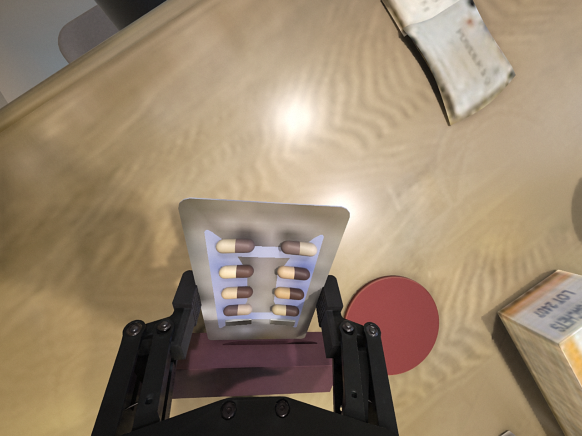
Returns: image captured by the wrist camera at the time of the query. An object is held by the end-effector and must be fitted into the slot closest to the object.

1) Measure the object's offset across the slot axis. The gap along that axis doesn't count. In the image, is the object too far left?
Yes
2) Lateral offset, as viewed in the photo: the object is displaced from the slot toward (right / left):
Left
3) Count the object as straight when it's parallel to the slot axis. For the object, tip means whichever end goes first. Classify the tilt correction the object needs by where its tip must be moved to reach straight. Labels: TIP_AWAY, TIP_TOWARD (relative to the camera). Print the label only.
TIP_TOWARD
